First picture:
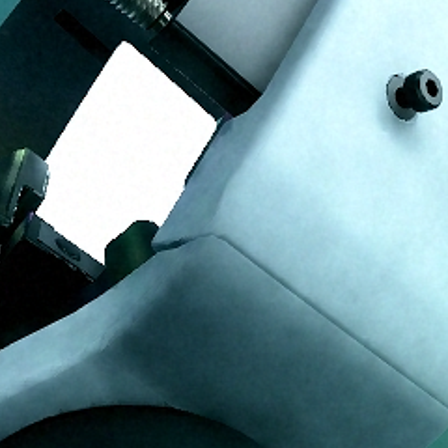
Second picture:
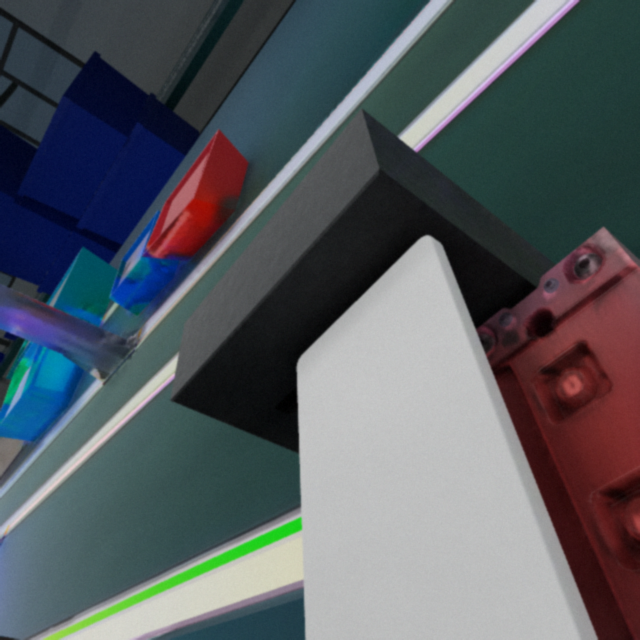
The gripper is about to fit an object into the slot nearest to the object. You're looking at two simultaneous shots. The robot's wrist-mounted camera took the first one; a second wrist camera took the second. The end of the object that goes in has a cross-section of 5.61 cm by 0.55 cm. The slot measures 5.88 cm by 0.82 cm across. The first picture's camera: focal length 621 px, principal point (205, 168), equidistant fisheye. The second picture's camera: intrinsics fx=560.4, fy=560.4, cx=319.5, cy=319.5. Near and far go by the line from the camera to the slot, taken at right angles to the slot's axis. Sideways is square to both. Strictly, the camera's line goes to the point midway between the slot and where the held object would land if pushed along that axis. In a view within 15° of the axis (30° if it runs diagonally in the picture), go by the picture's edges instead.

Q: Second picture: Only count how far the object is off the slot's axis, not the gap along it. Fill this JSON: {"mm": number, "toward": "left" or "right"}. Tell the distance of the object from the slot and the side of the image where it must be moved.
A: {"mm": 10.2, "toward": "left"}
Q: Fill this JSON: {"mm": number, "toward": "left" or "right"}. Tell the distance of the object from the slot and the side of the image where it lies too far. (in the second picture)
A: {"mm": 10.2, "toward": "right"}
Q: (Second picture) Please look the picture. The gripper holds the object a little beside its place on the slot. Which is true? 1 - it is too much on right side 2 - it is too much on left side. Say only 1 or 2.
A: 1
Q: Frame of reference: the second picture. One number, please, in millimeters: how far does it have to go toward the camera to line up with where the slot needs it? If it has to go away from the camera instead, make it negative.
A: -30.5 mm
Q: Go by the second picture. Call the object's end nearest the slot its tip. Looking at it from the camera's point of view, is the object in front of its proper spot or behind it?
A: front
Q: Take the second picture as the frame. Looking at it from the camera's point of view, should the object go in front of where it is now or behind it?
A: behind
